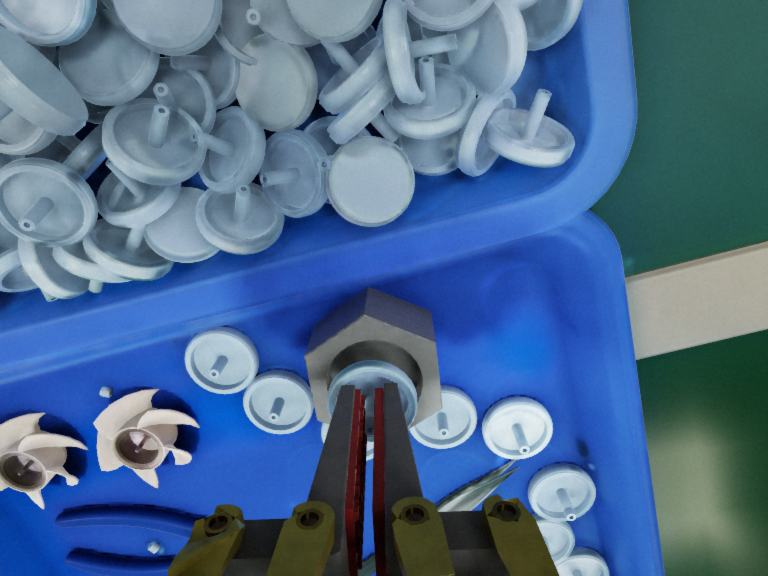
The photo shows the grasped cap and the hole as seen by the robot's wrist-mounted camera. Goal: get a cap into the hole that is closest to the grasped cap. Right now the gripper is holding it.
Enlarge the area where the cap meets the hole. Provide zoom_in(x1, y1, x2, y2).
zoom_in(320, 300, 480, 460)
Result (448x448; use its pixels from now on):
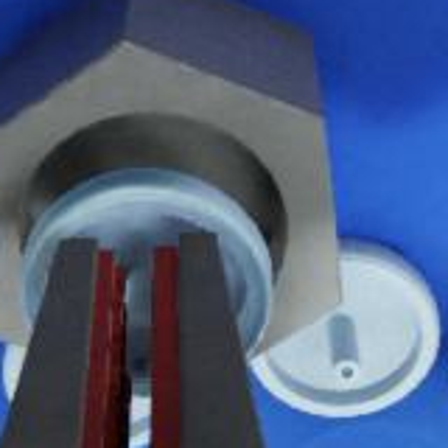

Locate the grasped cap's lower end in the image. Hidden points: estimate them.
(147, 268)

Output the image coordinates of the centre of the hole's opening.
(152, 233)

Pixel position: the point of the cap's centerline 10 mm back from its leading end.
(143, 316)

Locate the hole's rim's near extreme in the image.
(162, 112)

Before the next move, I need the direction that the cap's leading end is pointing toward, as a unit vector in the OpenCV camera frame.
[0.03, -0.40, 0.92]

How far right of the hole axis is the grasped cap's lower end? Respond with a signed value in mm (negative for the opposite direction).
0

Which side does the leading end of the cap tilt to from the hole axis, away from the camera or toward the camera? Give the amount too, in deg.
Toward, 3°

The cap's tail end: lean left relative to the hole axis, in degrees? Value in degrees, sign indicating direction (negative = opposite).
0

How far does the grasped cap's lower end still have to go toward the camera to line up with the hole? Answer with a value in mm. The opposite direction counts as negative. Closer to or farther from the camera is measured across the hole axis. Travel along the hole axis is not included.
-3

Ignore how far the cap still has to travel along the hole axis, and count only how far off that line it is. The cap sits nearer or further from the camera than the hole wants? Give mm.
Nearer, 3 mm.

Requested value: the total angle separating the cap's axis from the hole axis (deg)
3°
